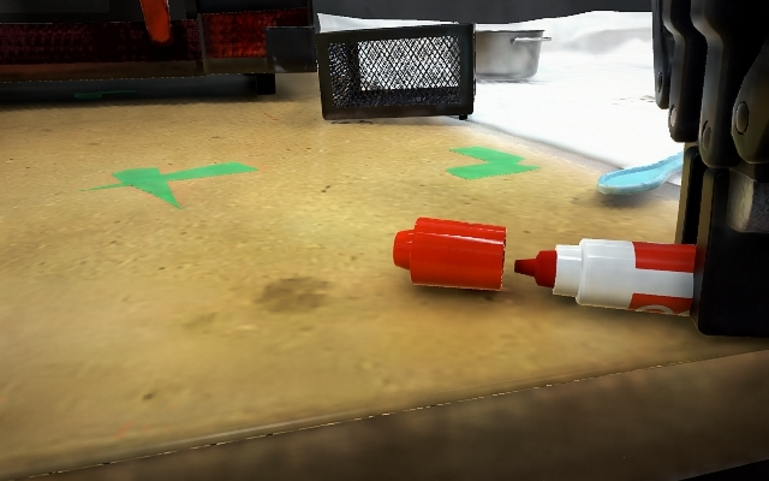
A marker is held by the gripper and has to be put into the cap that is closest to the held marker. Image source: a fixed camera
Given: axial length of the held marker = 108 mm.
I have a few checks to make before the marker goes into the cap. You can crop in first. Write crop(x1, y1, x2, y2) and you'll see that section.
crop(460, 160, 680, 380)
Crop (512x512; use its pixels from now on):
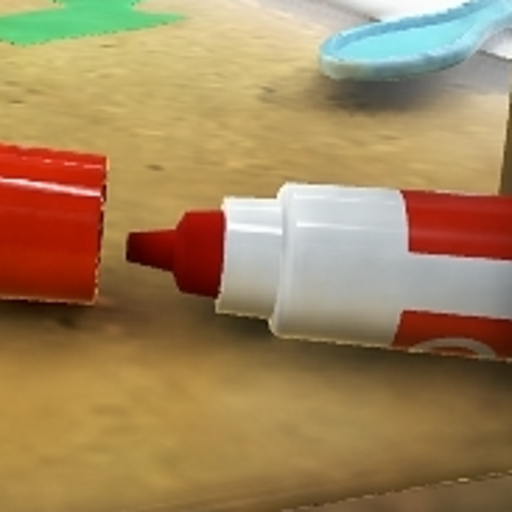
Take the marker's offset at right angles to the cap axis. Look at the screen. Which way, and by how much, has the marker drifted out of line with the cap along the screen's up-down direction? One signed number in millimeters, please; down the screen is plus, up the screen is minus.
+1.6 mm
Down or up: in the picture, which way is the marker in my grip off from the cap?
down
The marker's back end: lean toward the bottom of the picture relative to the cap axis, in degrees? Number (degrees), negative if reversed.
-1
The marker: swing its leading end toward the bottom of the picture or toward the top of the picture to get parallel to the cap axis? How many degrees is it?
1 deg up
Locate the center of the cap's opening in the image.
(101, 229)
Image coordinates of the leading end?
(126, 246)
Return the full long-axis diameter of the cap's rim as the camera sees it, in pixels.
123
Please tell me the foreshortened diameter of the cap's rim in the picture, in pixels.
3
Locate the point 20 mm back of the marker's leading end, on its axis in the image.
(317, 262)
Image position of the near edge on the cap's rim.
(100, 229)
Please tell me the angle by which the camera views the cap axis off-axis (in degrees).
89
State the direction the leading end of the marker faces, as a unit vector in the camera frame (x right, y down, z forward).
[-0.97, -0.07, 0.23]
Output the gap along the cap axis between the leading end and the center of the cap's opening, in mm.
2.8
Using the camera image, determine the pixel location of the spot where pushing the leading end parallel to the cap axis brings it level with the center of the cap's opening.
(100, 244)
